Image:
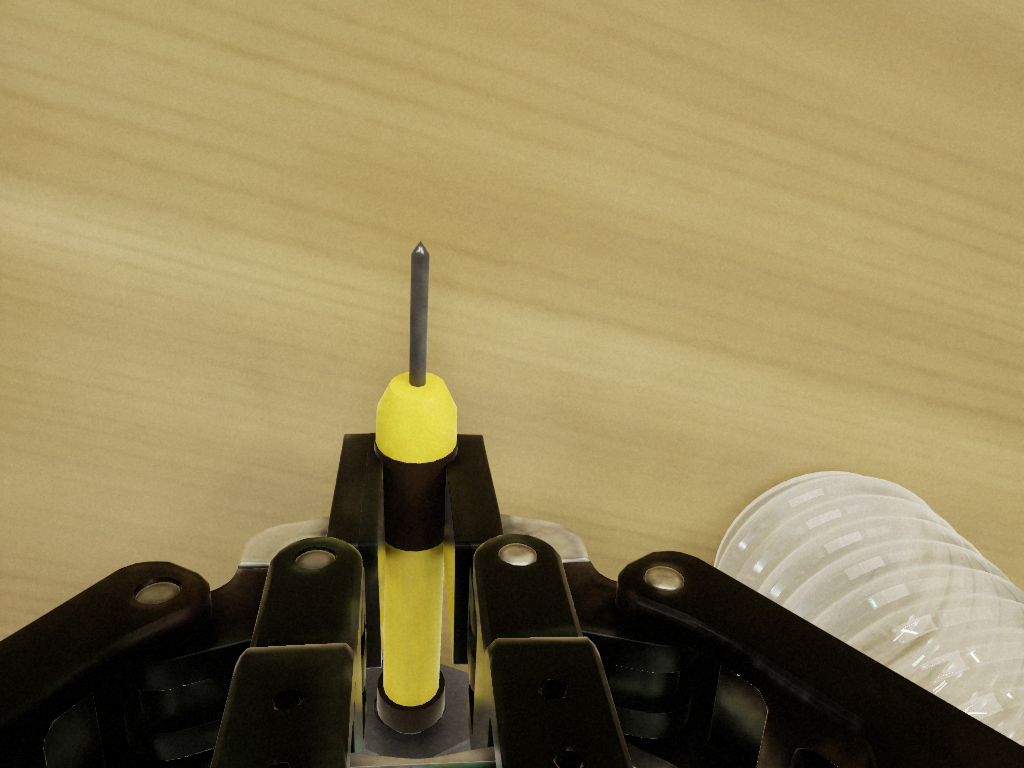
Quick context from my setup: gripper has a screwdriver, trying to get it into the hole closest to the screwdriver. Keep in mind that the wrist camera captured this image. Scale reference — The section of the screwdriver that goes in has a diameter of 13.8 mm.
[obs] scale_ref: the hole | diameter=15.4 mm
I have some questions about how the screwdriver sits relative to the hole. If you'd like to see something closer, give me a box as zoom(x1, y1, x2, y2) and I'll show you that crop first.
zoom(270, 458, 580, 768)
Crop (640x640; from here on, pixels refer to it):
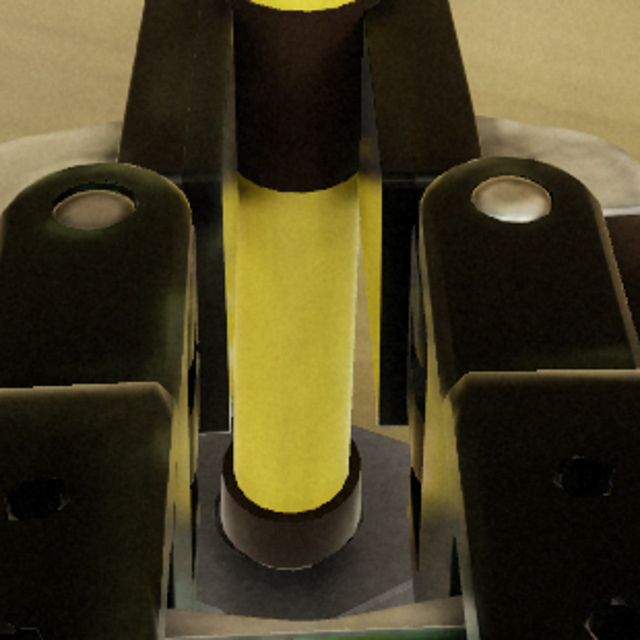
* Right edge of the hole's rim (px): (364, 509)
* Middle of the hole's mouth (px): (288, 510)
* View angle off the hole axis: 49°
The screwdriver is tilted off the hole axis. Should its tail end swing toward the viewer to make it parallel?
No
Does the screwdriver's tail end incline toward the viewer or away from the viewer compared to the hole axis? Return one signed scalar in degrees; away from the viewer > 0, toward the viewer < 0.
-9
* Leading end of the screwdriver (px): (290, 528)
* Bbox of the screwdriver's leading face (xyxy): [230, 480, 350, 578]
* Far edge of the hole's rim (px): (290, 458)
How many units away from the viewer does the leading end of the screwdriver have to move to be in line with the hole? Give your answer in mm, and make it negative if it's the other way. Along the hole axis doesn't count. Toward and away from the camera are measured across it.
5.0
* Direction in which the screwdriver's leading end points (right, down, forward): [-0.07, 0.86, 0.51]
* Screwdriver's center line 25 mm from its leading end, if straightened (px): (297, 320)
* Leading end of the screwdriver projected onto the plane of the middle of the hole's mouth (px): (290, 544)
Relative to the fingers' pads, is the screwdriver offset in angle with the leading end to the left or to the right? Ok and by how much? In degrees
0°
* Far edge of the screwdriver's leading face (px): (292, 479)
